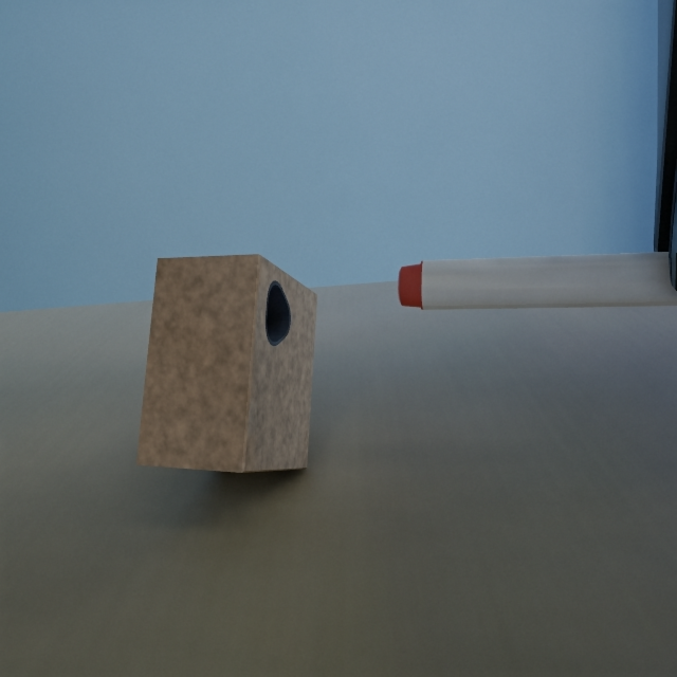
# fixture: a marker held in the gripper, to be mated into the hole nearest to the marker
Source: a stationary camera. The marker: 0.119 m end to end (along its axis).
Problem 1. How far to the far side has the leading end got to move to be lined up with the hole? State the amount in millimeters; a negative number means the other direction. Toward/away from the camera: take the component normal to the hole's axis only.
-3.6
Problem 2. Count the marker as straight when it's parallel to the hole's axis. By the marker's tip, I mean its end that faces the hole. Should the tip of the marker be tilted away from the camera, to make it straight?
Yes
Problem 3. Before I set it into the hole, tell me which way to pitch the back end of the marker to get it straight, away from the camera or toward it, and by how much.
Toward the camera by 3°
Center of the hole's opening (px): (277, 314)
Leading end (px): (400, 287)
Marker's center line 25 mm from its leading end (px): (502, 284)
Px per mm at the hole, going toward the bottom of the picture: 3.8
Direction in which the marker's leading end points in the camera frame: [-0.97, 0.00, 0.26]
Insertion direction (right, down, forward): [-0.95, 0.00, 0.31]
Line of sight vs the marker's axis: 81°
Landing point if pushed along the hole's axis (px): (282, 289)
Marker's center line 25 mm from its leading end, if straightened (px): (502, 284)
